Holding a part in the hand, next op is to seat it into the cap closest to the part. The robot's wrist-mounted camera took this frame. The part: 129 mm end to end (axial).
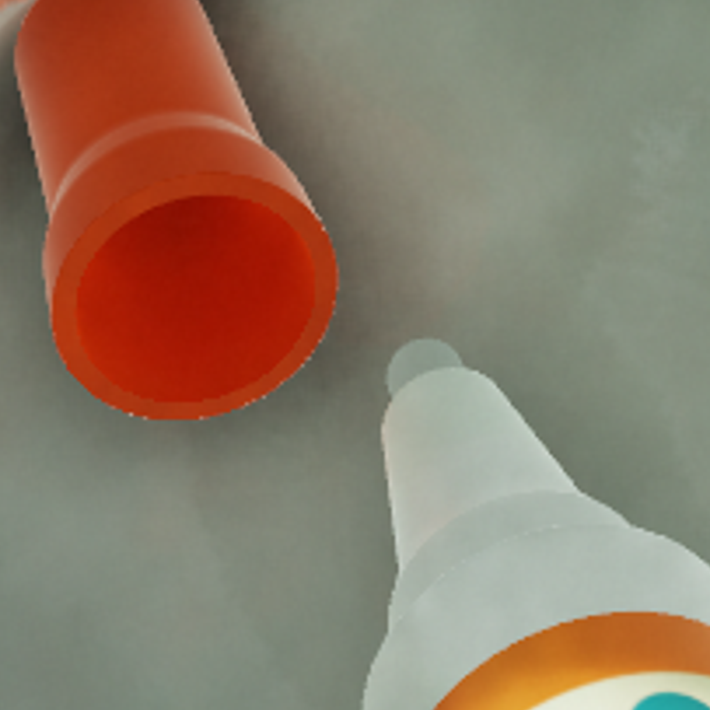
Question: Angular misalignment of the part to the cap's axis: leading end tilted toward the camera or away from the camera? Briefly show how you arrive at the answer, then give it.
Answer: Leading end at [419, 362]
20 mm back along its center line: [526, 618]
If it were straight, that would be at [539, 630]
The difference has a component of 16.3 px toward the camera
At about 17.51 px/mm, that's 16.3 / 17.51 = 0.9 mm
Its tail end leans asin(0.9 / 20) = 3° that way, so its leading end points away from the camera
Final answer: Away

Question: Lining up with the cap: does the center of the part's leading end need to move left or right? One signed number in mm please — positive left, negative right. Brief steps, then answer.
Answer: Leading end at [419, 362], cap at [196, 300]
Gap along the axis ≈ 11.7 mm
Pushed straight in, it lands at [362, 235]
Its miss has a component of 178.0 px right
Scale that way ≈ 19.12 px/mm
Offset = 178.0 / 19.12 = 9.3 mm
Final answer: 9.3
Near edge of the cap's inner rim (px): [157, 205]
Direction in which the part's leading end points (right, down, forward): [-0.23, -0.37, 0.90]
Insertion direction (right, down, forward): [-0.26, -0.40, 0.88]
